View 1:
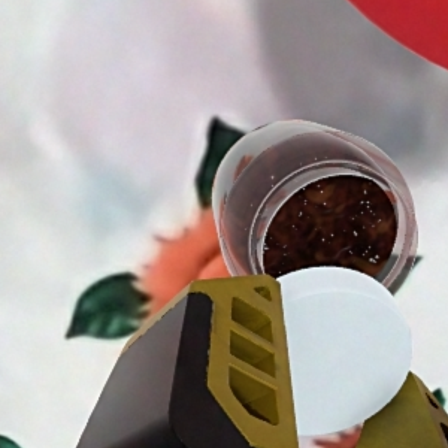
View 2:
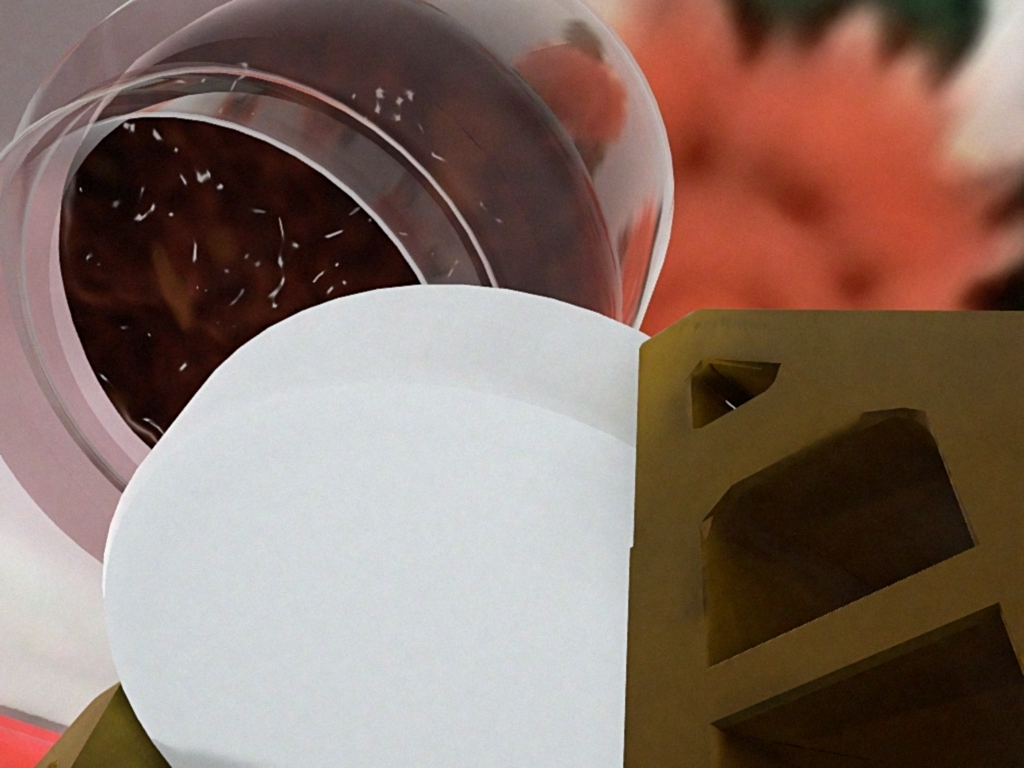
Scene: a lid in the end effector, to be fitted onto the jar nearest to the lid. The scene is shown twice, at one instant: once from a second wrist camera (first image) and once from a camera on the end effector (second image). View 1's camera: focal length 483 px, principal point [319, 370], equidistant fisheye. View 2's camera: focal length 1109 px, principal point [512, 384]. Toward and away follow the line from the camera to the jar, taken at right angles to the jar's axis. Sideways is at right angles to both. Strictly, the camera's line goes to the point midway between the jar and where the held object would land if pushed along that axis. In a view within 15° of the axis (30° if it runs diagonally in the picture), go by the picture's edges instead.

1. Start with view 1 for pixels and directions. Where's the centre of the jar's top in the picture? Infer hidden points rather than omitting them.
[341, 252]
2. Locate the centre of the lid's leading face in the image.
[316, 348]
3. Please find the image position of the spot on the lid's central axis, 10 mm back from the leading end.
[323, 368]
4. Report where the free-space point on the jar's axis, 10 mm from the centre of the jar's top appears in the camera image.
[352, 265]
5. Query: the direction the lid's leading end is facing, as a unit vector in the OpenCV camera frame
[-0.20, -0.63, 0.75]
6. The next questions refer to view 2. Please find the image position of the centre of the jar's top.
[200, 389]
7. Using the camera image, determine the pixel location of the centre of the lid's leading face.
[482, 597]
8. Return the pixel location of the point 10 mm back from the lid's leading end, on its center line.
[453, 685]
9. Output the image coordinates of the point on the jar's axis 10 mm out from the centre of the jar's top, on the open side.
[137, 441]
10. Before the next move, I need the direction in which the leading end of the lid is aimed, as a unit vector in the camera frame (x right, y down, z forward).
[0.19, -0.50, 0.85]
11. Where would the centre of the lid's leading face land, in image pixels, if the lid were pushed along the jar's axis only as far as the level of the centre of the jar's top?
[500, 561]
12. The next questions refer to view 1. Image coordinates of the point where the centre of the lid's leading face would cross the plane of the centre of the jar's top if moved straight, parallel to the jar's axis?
[312, 339]
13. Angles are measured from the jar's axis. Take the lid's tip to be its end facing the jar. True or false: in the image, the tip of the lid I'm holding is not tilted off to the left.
True
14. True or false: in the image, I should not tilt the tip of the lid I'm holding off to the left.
False
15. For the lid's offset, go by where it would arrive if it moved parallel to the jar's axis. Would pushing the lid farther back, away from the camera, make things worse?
Yes
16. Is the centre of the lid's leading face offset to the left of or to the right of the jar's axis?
Left
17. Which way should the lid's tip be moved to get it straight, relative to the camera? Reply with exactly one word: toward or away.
away
